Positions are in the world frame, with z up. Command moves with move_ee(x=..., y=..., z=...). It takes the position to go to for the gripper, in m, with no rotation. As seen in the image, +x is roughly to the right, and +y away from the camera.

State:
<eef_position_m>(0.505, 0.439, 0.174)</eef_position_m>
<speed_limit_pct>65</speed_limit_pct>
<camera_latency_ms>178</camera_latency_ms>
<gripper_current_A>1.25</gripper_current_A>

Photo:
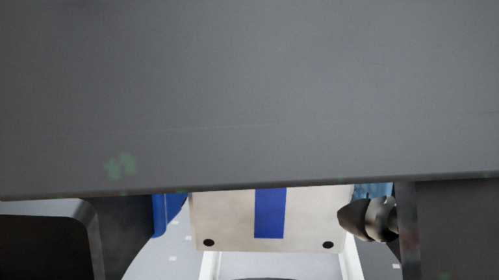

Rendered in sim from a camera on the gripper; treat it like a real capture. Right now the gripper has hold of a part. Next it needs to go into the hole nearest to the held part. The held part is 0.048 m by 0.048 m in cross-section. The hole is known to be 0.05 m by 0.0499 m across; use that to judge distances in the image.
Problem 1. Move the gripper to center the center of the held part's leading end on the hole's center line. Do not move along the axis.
move_ee(x=0.511, y=0.450, z=0.174)

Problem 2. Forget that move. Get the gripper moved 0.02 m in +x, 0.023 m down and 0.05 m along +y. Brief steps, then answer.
Now at (0.505, 0.439, 0.174)
Move by (0.020, 0.050, -0.023)
x: 0.505 + 0.020 = 0.525
y: 0.439 + 0.050 = 0.489
z: 0.174 - 0.023 = 0.151
=> move_ee(x=0.525, y=0.489, z=0.151)
